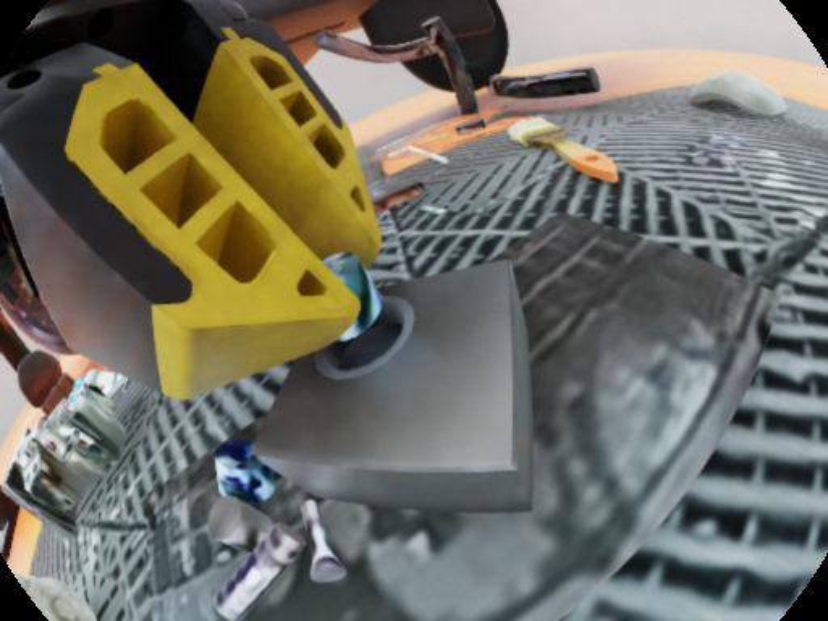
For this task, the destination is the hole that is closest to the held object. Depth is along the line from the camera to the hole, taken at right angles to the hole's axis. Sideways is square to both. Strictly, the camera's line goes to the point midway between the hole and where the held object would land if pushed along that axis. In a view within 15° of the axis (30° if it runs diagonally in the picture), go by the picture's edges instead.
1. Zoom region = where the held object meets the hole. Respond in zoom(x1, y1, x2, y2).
zoom(260, 260, 430, 430)
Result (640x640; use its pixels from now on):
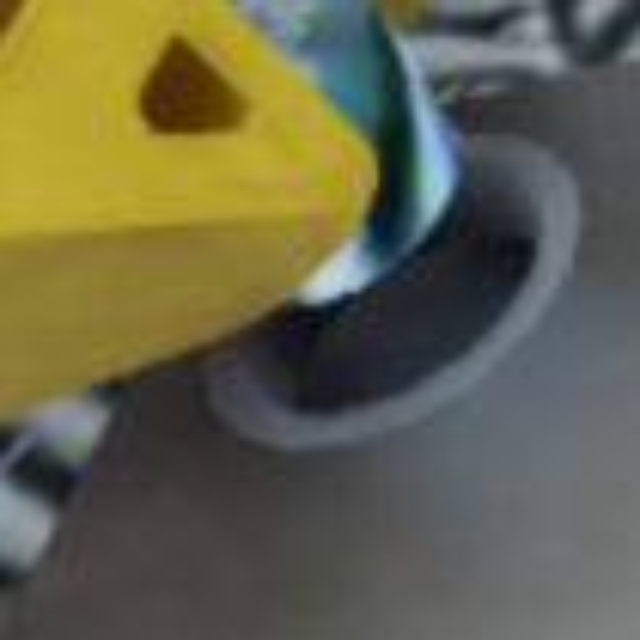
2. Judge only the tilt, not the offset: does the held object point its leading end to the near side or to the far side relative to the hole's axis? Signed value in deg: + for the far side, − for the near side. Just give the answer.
2
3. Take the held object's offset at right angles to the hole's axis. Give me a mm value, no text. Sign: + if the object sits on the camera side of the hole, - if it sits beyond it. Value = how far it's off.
-1.8
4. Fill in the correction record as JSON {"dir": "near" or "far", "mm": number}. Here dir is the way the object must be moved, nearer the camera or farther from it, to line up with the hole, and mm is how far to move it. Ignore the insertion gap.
{"dir": "near", "mm": 1.8}
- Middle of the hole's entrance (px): (382, 276)
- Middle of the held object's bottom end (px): (342, 213)
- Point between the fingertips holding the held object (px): (372, 124)
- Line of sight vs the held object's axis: 57°
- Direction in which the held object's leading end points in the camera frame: [0.37, 0.70, 0.61]
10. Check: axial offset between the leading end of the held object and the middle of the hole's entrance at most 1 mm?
No
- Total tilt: 2°
